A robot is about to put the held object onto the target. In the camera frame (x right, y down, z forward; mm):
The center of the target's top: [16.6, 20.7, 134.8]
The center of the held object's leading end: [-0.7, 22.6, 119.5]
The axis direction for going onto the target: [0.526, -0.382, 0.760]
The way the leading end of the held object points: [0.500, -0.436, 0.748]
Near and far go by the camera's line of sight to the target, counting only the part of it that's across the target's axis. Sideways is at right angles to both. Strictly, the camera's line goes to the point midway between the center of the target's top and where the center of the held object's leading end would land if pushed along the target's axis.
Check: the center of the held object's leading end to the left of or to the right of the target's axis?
left
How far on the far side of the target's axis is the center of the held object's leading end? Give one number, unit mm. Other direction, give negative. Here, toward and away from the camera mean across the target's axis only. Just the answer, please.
-0.6
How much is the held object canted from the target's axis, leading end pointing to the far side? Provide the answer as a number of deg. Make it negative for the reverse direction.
-2
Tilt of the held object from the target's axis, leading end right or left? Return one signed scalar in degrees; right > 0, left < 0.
-3
